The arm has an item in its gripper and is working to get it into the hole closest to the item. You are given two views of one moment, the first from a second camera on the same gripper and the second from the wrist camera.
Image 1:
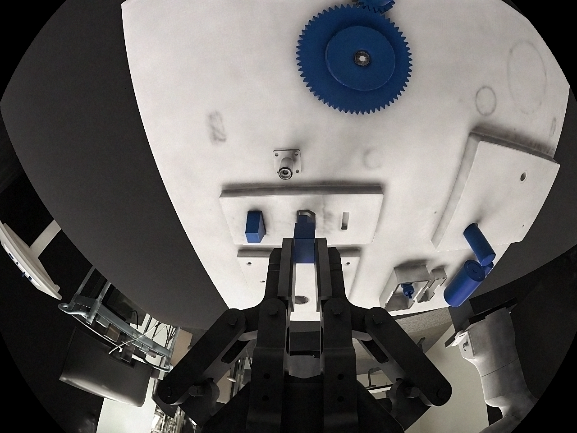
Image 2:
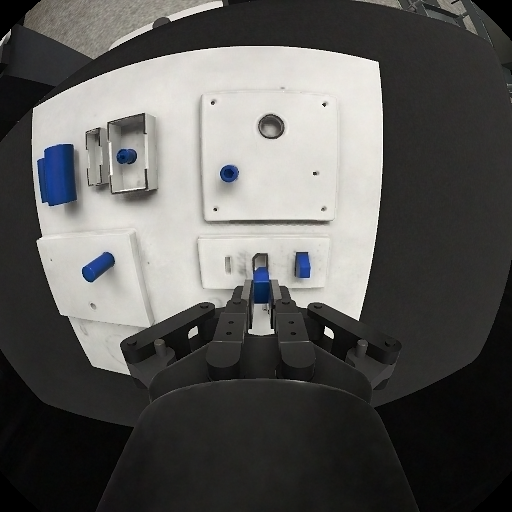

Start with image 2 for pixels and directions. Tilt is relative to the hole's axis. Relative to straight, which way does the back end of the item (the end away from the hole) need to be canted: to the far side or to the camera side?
Camera side
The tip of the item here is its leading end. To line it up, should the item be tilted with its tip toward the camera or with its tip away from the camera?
Tilt it 5° with its tip away from the camera.
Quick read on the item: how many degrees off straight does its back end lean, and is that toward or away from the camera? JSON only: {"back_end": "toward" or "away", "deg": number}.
{"back_end": "away", "deg": 5}
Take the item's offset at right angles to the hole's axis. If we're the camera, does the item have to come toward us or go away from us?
toward us
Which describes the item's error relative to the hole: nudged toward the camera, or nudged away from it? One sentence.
It's nudged away from the camera.
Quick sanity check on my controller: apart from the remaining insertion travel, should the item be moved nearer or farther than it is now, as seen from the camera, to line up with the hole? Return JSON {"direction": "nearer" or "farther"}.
{"direction": "nearer"}
